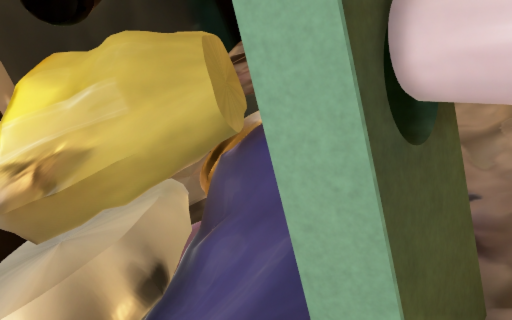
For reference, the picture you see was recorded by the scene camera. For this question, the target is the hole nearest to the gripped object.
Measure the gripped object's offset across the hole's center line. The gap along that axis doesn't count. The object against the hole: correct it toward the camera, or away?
away
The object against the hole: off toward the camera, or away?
toward the camera
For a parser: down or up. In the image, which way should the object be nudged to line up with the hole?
down
